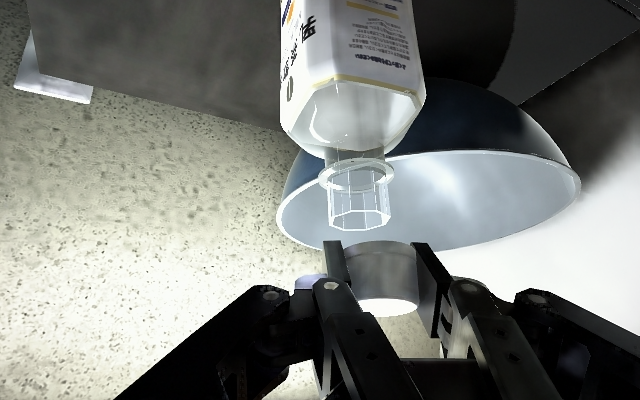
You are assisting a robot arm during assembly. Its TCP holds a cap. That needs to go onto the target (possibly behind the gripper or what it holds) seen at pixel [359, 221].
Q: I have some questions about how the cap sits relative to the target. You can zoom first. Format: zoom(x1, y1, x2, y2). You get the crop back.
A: zoom(320, 180, 470, 330)
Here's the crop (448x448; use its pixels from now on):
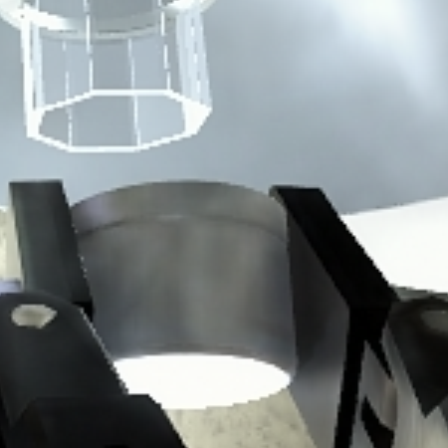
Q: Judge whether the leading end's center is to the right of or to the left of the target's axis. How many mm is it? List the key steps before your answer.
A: Leading end at x=168, y=224, target at x=116, y=123
Gap along the axis ≈ 14.5 mm
Pushed straight on, it lands at x=159, y=124
Its miss has a component of 42.7 px to the right
Scale that way ≈ 7.15 px/mm
Offset = 42.7 / 7.15 = 6.0 mm
=> 6.0 mm right
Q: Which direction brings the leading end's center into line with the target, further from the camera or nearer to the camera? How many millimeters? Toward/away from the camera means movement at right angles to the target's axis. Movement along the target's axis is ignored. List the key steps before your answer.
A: Leading end at x=168, y=224, target at x=116, y=123
Gap along the axis ≈ 14.5 mm
Pushed straight on, it lands at x=159, y=124
Its miss has a component of 4.6 px further from the camera
Scale that way ≈ 2.34 px/mm
Offset = 4.6 / 2.34 = 2.0 mm
=> 2.0 mm nearer
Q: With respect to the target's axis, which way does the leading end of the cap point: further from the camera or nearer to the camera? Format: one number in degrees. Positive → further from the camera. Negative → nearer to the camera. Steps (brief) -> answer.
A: If it were straight, the cap would be seen about 76° from end-on
It's seen about 69° from end-on
Its tail end leans 76 - 69 = 7° nearer to the camera, so its leading end points further from the camera
=> 7
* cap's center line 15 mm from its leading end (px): x=176, y=332
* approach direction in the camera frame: [-0.03, -0.92, 0.38]
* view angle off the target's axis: 71°
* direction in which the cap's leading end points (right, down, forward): [0.00, -0.87, 0.49]
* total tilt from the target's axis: 7°
